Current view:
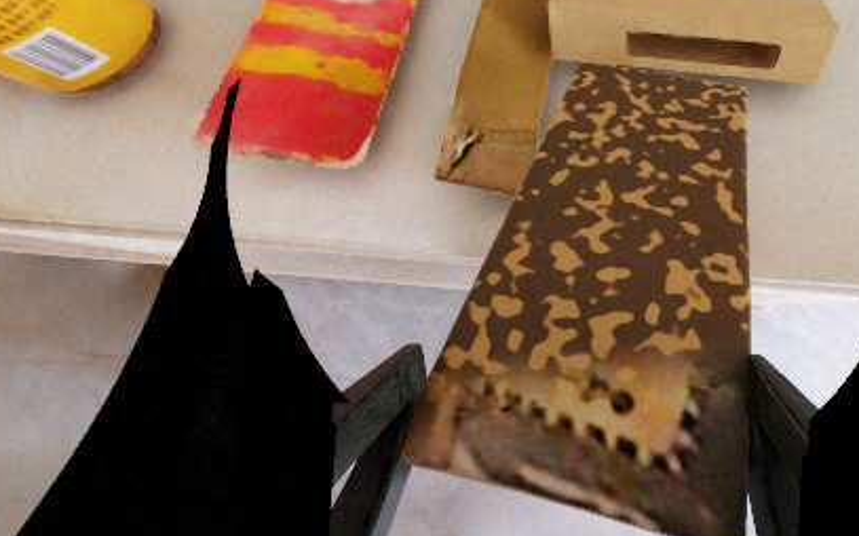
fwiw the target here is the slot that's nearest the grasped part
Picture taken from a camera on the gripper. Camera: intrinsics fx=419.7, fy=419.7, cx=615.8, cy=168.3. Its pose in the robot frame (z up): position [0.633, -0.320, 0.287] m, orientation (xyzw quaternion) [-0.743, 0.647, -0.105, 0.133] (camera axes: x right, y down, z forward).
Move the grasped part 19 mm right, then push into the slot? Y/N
No. Swing the grasped part's rear end 6° right and 3° toward the camera, pivoting on its leading end. Then make that move, and push it straight in.

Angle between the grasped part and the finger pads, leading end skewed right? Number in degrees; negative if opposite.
12

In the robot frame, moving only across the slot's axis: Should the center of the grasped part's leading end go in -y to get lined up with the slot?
yes

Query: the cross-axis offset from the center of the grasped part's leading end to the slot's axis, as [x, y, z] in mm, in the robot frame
[1.5, -18.5, 2.1]

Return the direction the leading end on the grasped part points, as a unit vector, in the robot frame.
[0.92, -0.07, -0.39]
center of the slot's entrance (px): (700, 50)
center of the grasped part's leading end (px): (660, 81)
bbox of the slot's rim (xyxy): [621, 30, 783, 69]
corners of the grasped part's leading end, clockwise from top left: (580, 58), (747, 85), (740, 104), (581, 77)
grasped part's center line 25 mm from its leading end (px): (652, 115)
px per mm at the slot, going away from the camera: 1.8
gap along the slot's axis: 29 mm
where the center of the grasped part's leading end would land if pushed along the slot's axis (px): (662, 51)
